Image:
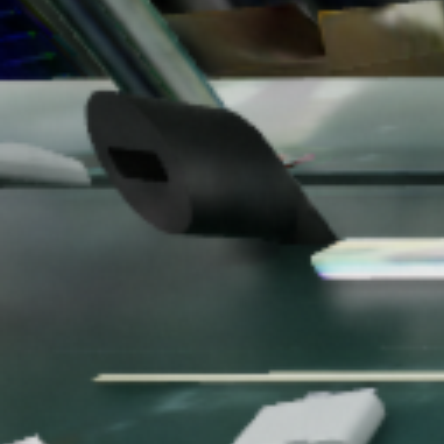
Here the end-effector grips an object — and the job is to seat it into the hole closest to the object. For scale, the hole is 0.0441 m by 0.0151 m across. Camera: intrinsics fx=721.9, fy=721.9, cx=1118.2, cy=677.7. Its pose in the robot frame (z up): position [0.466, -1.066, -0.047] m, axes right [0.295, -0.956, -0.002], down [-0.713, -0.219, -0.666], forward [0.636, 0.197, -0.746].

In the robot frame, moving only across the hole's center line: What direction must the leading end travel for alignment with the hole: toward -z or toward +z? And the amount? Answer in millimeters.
4.0 mm +z
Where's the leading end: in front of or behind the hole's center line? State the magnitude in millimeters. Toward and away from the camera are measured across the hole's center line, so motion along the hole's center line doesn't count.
Hard to tell from this view: probably between 25.0 mm in front and 12.0 mm in front. A closer look or another angle would help.
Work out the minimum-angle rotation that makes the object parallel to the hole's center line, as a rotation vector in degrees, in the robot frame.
[0, -1, -1]
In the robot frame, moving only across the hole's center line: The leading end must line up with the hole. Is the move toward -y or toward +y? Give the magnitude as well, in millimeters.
Hard to tell from this view: probably between 14.0 mm +y and 27.0 mm +y. I'd look again from closer, or from another side.
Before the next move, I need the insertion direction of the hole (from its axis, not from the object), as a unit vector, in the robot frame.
[0.94, 0.00, -0.33]
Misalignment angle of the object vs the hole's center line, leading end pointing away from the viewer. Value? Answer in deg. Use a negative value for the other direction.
1
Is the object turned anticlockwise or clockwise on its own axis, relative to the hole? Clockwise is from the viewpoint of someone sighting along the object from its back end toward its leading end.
clockwise
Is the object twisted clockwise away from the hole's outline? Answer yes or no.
Yes
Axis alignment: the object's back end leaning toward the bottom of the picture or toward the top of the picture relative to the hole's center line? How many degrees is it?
1° up
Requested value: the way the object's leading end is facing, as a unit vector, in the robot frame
[0.94, 0.02, -0.35]
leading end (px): (59, 166)
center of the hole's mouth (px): (138, 165)
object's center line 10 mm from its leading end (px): (30, 163)
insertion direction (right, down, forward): [0.28, -0.45, 0.85]
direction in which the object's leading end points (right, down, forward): [0.26, -0.44, 0.86]
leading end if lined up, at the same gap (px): (31, 154)
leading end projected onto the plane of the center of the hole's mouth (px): (164, 176)
